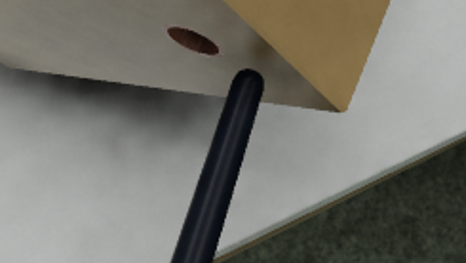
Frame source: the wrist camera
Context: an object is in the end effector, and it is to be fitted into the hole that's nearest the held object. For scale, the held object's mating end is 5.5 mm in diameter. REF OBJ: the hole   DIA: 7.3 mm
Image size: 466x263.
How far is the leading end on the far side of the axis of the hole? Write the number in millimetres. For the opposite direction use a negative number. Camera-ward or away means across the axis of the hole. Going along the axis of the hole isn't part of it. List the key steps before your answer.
Leading end at (252, 70), hole at (193, 41)
Gap along the axis ≈ 0.8 mm
Pushed straight in, it lands at (254, 65)
Its miss has a component of 2.0 px to the near side
Scale that way ≈ 2.44 px/mm
Offset = 2.0 / 2.44 = 0.8 mm
So: -0.8

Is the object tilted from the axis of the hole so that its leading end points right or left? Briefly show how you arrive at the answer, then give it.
Leading end at (252, 70)
20 mm back along its center line: (206, 214)
If it were straight, that would be at (195, 209)
The difference has a component of 12.2 px right
At about 7.69 px/mm, that's 12.2 / 7.69 = 1.6 mm
Its rear end leans asin(1.6 / 20) = 5° that way, so its leading end points left
So: Left

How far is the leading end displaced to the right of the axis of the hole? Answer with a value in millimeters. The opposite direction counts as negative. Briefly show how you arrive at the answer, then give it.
Leading end at (252, 70), hole at (193, 41)
Gap along the axis ≈ 0.8 mm
Pushed straight in, it lands at (254, 65)
Its miss has a component of 66.2 px right
Scale that way ≈ 7.6 px/mm
Offset = 66.2 / 7.6 = 8.7 mm
So: 8.7

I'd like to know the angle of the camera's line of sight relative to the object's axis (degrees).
73°

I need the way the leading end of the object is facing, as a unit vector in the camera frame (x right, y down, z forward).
[0.30, -0.95, 0.09]
